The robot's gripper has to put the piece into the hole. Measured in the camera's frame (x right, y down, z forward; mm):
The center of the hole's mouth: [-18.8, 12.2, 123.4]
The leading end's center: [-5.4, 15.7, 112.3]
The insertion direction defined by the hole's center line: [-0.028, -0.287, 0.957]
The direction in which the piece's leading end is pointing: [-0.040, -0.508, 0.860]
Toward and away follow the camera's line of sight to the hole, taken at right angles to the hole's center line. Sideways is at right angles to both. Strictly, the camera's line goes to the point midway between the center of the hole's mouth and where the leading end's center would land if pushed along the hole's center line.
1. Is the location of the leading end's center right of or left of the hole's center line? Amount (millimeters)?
Right, 13 mm

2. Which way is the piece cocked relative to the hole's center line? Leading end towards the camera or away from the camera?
Towards

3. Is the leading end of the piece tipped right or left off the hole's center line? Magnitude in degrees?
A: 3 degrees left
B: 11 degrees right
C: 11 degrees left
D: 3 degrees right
A
